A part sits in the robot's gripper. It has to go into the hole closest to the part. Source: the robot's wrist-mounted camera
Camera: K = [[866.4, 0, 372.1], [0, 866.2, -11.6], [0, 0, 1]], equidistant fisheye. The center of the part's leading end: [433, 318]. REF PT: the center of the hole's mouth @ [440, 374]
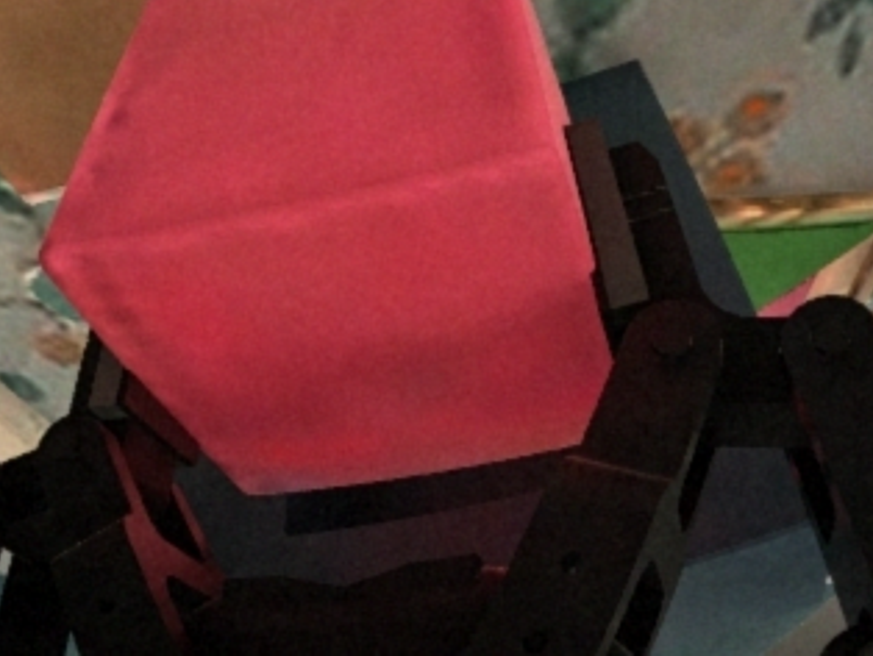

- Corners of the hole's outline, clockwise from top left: [300, 297], [569, 224], [631, 466], [284, 536]
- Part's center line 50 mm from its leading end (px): [349, 135]
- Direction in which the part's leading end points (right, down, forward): [0.31, 0.83, 0.47]
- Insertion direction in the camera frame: [0.34, 0.83, 0.44]
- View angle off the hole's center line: 38.8°
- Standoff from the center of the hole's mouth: 30 mm
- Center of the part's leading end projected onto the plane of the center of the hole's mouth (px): [474, 397]
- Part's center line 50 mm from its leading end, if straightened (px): [340, 133]
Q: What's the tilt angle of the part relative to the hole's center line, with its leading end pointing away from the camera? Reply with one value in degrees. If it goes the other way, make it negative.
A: 1.9
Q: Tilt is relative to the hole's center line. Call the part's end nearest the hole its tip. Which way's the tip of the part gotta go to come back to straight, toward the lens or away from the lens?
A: Toward
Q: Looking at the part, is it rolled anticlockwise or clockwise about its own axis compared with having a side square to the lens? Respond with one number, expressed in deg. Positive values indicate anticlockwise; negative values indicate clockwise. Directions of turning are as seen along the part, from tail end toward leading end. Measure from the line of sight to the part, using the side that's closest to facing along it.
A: -16.5
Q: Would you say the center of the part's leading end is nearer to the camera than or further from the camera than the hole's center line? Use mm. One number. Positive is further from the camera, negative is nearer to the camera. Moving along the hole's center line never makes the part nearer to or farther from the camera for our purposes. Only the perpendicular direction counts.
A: -11
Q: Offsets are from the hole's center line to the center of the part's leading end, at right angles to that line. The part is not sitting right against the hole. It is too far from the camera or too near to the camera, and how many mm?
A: Too near to the camera, by 11 mm.
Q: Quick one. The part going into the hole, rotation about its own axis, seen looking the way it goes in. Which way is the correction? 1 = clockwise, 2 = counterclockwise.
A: 2
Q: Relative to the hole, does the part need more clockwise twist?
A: No.
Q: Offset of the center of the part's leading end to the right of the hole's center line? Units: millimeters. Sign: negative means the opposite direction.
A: 4
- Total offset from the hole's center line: 11 mm
